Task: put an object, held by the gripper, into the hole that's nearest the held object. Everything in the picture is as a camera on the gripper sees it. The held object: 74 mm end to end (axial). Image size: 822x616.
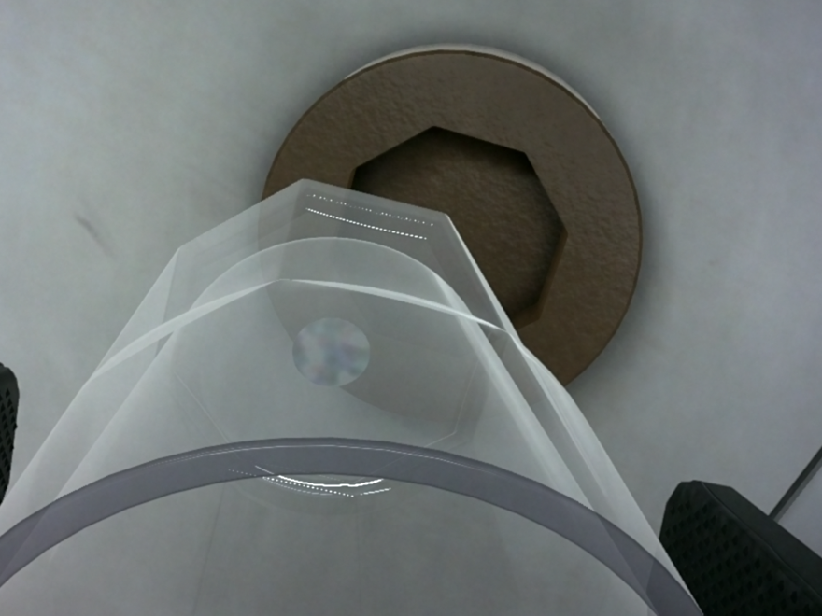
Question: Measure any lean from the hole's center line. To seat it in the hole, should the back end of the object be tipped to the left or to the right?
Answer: left

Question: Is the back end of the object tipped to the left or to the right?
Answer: right

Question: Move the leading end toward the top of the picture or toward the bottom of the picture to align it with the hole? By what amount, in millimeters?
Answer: Down, 9.2 mm

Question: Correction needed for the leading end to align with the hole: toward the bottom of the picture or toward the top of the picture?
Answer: Down

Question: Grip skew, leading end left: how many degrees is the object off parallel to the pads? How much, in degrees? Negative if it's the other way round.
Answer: 0

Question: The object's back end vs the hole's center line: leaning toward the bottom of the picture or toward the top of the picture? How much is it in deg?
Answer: Down, 8°

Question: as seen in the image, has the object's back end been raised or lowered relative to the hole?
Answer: it's been lowered.
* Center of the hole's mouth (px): (446, 245)
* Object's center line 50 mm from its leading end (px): (324, 594)
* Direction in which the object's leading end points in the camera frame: [-0.03, -0.39, 0.92]

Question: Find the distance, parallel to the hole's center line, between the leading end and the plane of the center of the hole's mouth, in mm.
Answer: Unclear when looking along the axis: probably 74 to 99 mm. A look from the side would settle it.
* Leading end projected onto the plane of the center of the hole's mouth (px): (393, 203)
